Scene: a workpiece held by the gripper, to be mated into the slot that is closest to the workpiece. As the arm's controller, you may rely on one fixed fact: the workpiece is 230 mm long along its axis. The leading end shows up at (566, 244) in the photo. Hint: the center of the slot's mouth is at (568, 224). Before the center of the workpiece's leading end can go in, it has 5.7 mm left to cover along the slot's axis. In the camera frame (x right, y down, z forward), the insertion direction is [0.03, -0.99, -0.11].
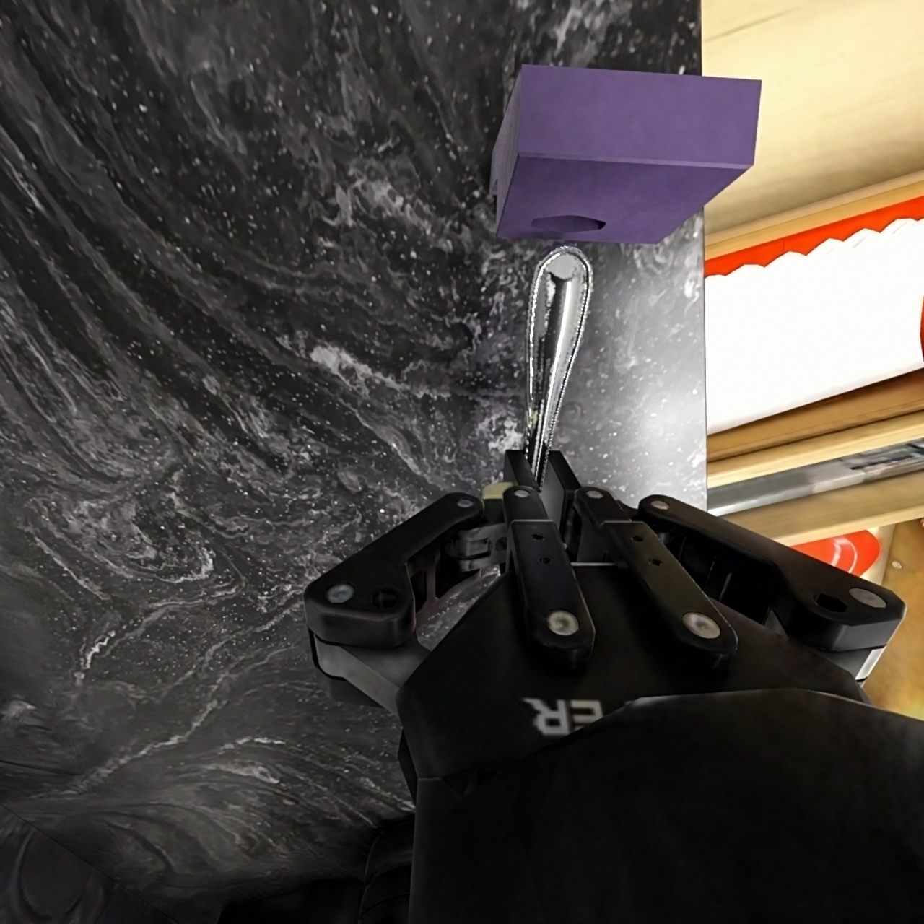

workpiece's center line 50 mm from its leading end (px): (545, 397)
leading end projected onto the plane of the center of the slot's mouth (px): (567, 223)
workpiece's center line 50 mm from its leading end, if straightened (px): (557, 410)
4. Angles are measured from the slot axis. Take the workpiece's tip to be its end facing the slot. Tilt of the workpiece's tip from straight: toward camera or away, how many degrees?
Toward, 26°
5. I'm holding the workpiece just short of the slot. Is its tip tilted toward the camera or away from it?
Toward the camera.
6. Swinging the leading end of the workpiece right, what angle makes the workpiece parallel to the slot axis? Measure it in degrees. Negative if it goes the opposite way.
-5
